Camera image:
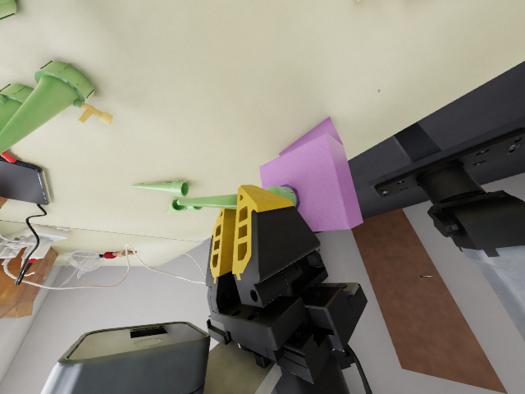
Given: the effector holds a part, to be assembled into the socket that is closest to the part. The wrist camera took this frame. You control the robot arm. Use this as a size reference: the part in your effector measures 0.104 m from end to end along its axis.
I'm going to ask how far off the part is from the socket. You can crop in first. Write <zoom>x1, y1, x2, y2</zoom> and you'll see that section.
<zoom>170, 150, 340, 320</zoom>
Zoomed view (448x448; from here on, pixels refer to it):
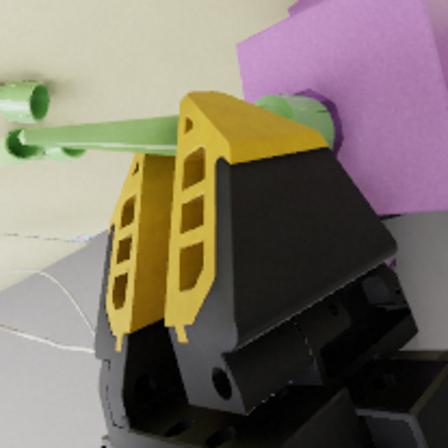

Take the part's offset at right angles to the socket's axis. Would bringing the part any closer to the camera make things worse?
Yes

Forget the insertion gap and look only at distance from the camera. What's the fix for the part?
Move it away from the camera.

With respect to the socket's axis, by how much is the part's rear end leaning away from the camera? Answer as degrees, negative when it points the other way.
6
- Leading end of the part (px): (305, 133)
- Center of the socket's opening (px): (304, 132)
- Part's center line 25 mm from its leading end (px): (259, 134)
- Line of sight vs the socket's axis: 36°
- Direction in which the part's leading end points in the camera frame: [0.77, 0.01, 0.64]
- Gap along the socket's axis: 3.8 mm
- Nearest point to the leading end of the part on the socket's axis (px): (299, 132)
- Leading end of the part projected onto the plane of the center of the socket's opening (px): (310, 133)
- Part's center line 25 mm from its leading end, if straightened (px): (264, 134)
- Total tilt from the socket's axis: 6°
